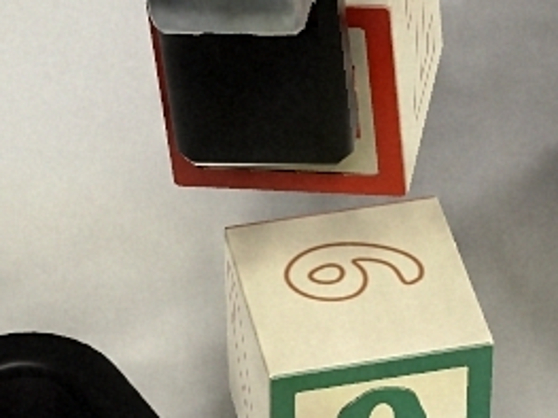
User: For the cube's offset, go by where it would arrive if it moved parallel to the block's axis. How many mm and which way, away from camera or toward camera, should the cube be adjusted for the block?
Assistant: 5 mm toward the camera.
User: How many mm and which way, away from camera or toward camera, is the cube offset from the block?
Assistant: 5 mm away from the camera.
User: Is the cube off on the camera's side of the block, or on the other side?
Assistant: the other side
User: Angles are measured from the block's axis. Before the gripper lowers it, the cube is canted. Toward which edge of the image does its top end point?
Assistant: Left
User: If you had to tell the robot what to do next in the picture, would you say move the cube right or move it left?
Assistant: I'd say move it right.
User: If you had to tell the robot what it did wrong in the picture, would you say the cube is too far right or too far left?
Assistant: I'd say it's too far left.
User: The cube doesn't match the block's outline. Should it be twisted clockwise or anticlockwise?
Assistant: anticlockwise
